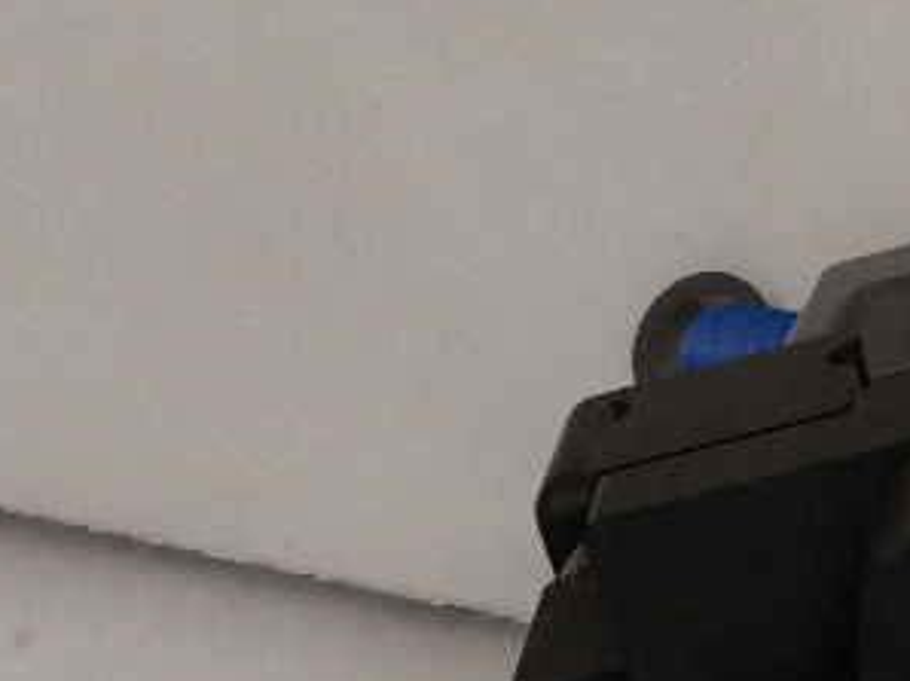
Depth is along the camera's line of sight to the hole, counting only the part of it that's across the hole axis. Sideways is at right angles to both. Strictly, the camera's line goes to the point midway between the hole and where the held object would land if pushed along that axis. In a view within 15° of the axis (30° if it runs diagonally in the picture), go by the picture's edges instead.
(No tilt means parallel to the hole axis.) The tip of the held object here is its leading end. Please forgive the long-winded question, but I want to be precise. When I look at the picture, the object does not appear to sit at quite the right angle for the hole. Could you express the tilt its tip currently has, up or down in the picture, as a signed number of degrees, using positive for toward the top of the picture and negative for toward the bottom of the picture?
-8°
